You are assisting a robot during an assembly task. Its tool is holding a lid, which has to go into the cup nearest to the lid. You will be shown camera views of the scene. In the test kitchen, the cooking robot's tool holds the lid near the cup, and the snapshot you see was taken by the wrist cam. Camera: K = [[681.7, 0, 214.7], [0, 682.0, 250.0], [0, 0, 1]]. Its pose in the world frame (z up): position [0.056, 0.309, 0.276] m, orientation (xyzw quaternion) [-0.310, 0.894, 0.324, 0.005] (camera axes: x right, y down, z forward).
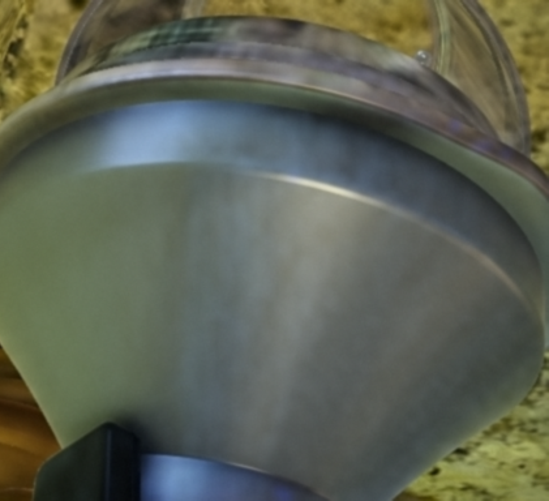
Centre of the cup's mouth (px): [274, 171]
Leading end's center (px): [263, 213]
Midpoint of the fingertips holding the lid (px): [205, 488]
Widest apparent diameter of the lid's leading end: 484 px
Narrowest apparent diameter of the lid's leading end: 311 px
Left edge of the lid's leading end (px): [37, 164]
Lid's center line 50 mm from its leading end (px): [232, 389]
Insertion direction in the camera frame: [0.21, -0.58, 0.79]
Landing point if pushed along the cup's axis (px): [275, 171]
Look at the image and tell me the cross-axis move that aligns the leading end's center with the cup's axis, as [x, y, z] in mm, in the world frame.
[0.2, 0.4, 0.0]
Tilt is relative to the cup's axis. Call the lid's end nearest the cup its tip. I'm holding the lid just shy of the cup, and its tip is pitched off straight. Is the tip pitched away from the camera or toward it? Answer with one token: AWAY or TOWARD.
TOWARD
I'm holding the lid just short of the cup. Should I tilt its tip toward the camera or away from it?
Away from the camera.
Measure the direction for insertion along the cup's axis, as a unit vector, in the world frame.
[0.00, 0.00, -1.00]
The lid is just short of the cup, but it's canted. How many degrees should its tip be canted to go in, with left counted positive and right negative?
-5°
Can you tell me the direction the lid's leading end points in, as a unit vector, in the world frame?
[0.19, -0.25, -0.95]
